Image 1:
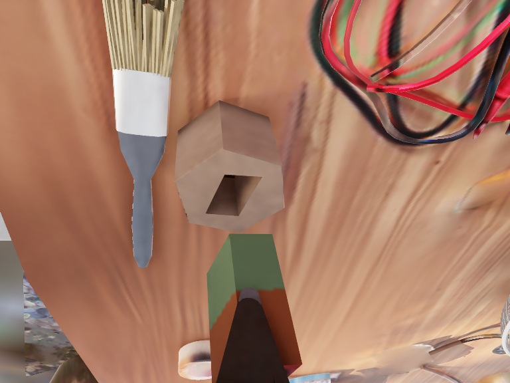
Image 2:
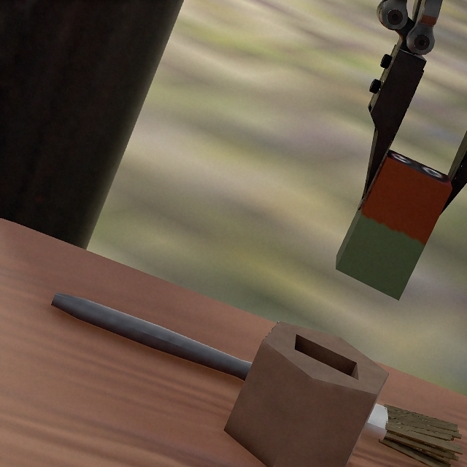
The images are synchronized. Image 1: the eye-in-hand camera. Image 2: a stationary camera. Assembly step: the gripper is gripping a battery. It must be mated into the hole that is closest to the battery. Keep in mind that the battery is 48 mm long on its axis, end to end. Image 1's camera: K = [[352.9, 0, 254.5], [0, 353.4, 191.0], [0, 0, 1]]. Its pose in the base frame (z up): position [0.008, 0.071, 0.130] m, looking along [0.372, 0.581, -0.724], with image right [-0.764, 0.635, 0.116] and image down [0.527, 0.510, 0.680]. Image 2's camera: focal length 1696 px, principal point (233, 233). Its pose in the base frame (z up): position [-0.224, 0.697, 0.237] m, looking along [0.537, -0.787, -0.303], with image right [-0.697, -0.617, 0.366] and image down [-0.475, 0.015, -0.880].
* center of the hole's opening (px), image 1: (232, 195)
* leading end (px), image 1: (238, 254)
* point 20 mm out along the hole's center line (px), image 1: (236, 228)
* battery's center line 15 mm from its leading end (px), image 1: (242, 287)
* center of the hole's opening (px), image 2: (327, 356)
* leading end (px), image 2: (367, 277)
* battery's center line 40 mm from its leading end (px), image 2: (410, 185)
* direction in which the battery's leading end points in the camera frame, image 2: [-0.38, 0.87, 0.32]
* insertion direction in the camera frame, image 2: [-0.37, 0.88, 0.30]
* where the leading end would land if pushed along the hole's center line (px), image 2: (331, 357)
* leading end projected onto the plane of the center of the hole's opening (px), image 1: (231, 193)
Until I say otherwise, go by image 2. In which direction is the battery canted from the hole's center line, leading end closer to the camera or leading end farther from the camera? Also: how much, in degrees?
farther, 1°
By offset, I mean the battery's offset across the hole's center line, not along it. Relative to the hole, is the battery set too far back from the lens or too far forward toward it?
Too far back from the lens, 1 mm.
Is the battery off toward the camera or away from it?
away
